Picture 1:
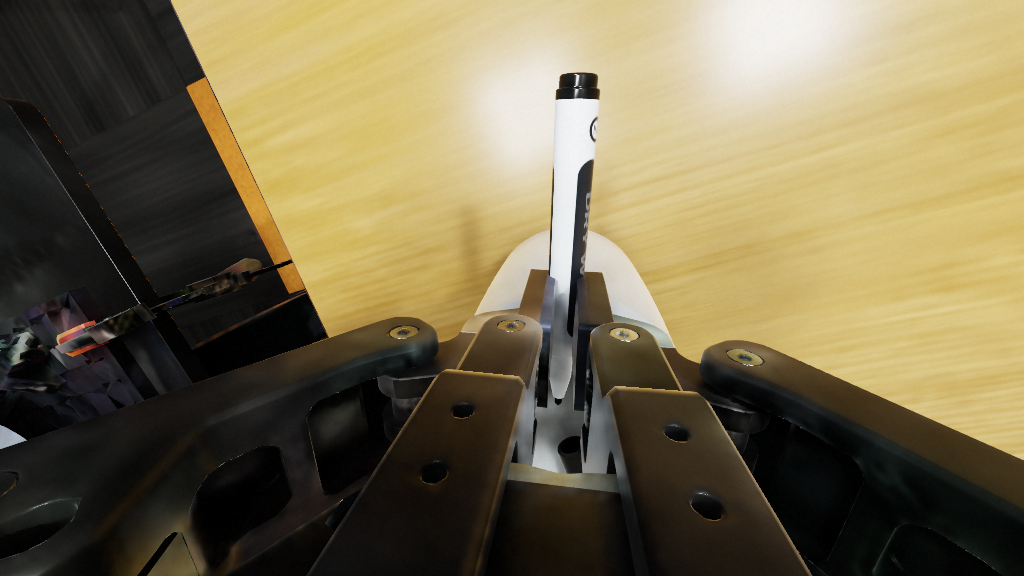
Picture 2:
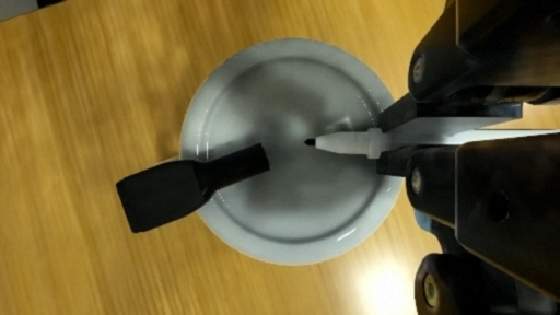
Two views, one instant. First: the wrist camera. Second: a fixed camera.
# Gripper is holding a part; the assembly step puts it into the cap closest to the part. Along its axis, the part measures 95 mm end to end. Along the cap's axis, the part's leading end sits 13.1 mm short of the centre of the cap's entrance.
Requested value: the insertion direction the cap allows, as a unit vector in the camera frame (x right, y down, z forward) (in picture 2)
[-0.94, 0.35, 0.00]
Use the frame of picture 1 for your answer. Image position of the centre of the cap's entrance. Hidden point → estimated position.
(571, 445)
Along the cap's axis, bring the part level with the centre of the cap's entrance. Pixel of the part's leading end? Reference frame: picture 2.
(266, 155)
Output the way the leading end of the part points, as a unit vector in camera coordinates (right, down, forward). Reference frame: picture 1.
[0.00, 0.92, 0.38]
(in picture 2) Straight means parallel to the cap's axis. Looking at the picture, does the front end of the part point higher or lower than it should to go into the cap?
higher
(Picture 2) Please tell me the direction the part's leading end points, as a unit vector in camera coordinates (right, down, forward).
[-0.99, -0.02, 0.11]
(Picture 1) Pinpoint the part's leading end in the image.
(557, 405)
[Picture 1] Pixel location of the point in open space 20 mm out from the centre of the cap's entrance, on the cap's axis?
(551, 393)
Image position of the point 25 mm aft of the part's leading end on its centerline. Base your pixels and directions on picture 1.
(562, 338)
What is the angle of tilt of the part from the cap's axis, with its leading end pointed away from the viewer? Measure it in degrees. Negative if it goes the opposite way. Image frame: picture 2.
7.7
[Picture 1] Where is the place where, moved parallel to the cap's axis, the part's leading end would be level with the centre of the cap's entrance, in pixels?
(570, 438)
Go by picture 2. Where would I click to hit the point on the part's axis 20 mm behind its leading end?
(365, 143)
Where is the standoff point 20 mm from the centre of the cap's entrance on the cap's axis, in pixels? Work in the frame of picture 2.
(324, 134)
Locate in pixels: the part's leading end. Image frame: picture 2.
(303, 142)
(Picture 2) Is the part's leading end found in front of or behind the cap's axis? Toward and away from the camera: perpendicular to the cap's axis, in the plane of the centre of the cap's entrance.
Behind
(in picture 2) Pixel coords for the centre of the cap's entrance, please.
(266, 155)
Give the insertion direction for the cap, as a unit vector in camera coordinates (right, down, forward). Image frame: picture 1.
[0.35, 0.91, 0.22]
